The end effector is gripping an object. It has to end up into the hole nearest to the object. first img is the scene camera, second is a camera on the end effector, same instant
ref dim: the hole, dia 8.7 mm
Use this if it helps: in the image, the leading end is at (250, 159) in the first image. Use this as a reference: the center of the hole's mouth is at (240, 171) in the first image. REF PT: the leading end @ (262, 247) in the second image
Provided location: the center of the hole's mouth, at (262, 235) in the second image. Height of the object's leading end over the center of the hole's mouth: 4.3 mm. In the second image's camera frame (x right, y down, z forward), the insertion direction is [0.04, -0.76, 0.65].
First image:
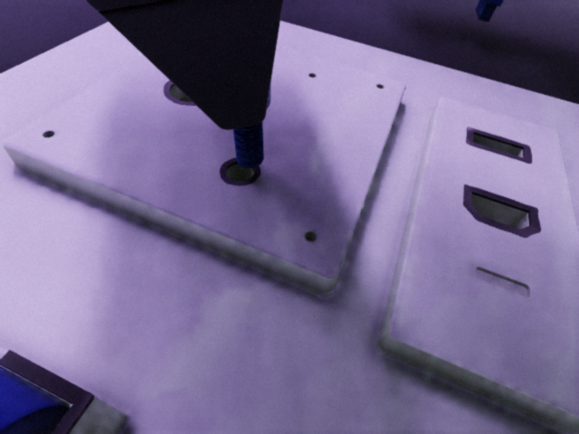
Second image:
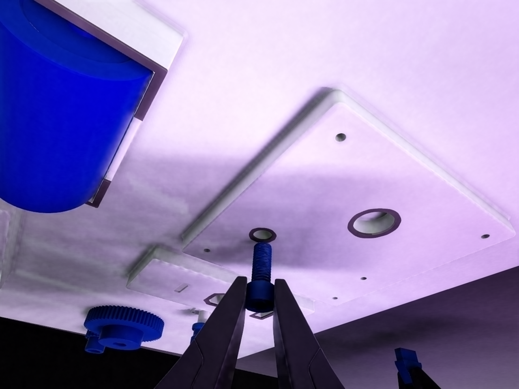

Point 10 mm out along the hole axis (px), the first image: (239, 146)
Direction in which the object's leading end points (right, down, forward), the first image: [-0.04, 0.60, 0.80]
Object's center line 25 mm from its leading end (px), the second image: (259, 298)
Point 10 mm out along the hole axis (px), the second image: (261, 254)
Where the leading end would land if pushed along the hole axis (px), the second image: (263, 239)
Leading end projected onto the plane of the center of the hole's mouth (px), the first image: (250, 169)
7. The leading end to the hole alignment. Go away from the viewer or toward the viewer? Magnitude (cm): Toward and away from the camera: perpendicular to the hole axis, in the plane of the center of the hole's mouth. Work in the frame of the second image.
Toward, 0.32 cm
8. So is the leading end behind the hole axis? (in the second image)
Yes
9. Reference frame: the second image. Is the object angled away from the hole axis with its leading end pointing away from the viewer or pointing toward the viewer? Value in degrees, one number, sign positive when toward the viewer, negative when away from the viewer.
-4
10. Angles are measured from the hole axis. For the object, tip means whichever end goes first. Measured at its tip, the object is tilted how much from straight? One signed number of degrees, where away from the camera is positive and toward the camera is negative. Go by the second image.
+4°
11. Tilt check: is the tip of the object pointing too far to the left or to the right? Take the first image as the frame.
right
